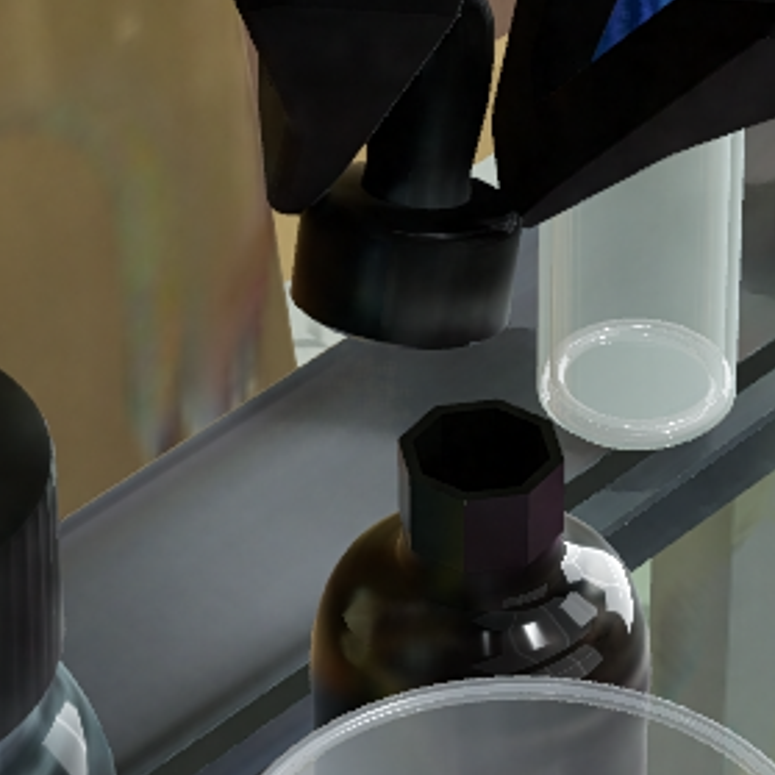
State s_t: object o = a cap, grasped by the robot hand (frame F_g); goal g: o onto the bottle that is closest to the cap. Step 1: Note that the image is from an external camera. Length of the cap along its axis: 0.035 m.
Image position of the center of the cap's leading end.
(398, 314)
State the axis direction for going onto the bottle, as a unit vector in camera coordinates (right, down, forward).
[0.00, 0.82, 0.57]
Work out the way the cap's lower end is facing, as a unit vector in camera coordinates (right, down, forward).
[-0.13, 0.94, 0.32]
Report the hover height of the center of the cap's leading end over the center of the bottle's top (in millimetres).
19.9
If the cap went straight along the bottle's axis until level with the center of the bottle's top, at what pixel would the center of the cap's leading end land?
(399, 471)
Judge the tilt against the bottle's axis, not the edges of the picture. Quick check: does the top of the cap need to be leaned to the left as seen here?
Yes.
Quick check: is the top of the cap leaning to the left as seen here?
No.
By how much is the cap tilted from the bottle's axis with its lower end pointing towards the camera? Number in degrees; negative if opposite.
16
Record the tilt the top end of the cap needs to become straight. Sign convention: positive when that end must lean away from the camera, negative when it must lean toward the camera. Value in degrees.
-16°
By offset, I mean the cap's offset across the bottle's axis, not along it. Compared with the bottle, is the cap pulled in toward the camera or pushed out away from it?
Pulled in
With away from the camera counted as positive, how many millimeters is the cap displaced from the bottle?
-3.6 mm
